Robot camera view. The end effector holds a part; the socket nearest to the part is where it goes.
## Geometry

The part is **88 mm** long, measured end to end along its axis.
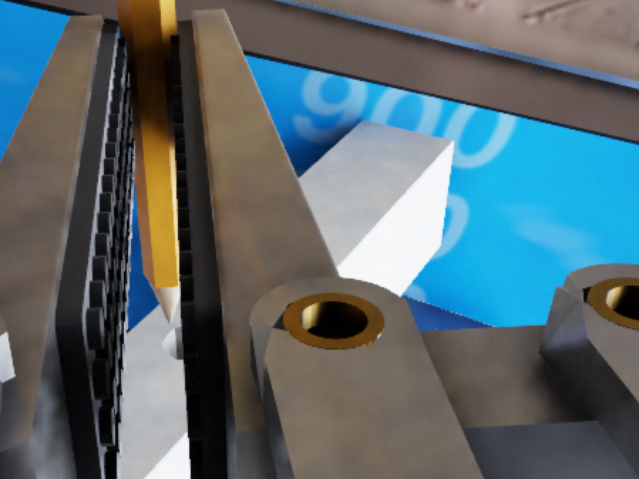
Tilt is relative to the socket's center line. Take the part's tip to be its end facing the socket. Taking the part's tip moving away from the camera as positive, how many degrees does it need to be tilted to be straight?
-8.7°
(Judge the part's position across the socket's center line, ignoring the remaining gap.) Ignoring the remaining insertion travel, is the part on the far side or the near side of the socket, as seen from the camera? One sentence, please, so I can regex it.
It is on the far side.
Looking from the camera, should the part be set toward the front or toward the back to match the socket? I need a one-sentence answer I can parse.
It should be set toward the front.
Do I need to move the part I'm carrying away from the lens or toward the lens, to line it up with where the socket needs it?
I need to move it toward the lens.
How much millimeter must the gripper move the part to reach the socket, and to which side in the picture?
3.4 mm to the right
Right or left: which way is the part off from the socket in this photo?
It's off to the left.
